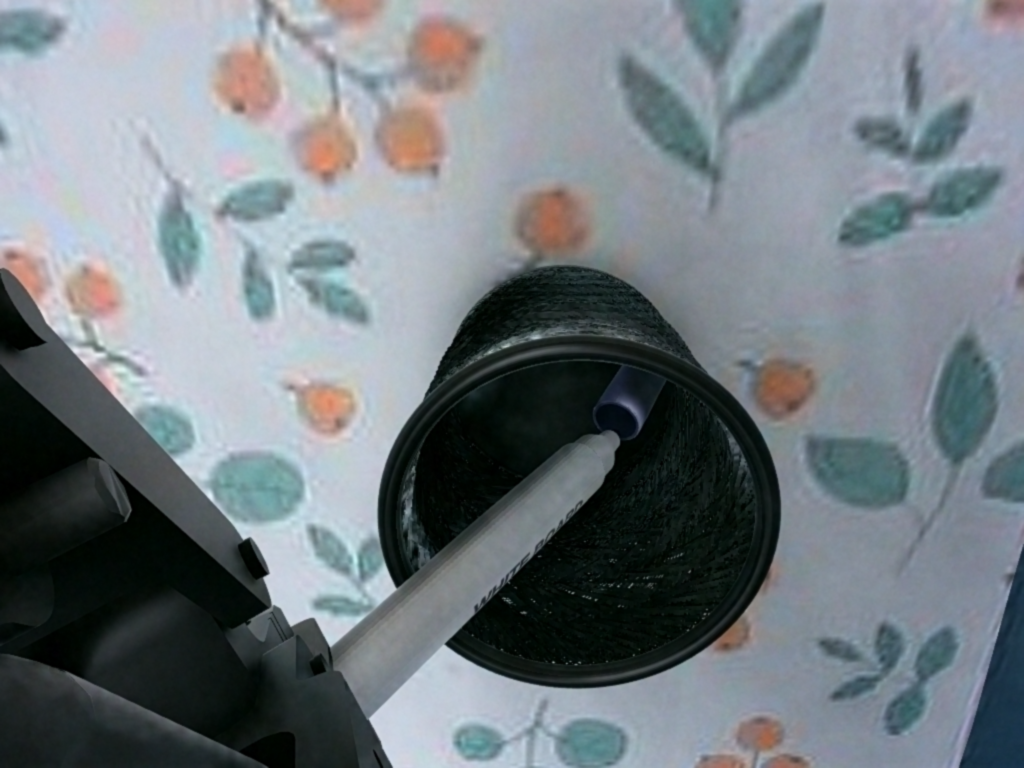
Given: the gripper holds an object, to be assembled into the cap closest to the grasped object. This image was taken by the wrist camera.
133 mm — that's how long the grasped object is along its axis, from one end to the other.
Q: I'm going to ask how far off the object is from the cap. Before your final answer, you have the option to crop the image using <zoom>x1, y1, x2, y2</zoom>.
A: <zoom>540, 380, 670, 510</zoom>
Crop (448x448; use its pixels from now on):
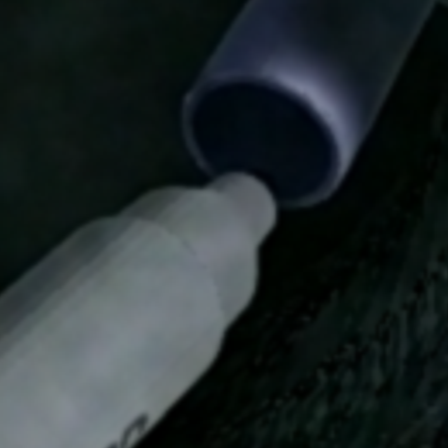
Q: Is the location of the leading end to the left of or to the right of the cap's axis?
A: Right
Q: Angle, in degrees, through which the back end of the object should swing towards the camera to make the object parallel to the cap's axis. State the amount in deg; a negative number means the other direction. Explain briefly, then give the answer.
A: If it were straight, the object would be seen about 46° from end-on
It's seen about 34° from end-on
Its back end leans 46 - 34 = 12° nearer to the camera, so its leading end points further from the camera
Final answer: -12
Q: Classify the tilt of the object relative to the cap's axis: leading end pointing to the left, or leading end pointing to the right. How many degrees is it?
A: Right, 10°
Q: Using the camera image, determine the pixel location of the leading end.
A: [270, 179]
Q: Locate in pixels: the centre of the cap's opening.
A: [261, 142]
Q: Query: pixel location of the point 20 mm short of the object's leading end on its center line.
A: [171, 271]
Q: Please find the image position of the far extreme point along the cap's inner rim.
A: [235, 186]
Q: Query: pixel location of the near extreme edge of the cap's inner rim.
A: [287, 95]
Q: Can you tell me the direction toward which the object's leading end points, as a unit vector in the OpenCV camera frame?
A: [0.53, -0.33, 0.78]
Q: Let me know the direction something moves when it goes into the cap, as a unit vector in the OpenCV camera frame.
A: [0.46, -0.58, 0.68]
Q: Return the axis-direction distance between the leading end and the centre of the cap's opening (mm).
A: 3.0 mm
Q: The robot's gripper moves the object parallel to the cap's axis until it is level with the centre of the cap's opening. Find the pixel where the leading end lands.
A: [282, 159]
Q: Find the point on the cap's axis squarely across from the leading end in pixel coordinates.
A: [248, 162]
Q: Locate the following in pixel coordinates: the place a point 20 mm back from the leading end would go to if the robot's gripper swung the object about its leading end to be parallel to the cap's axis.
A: [185, 326]
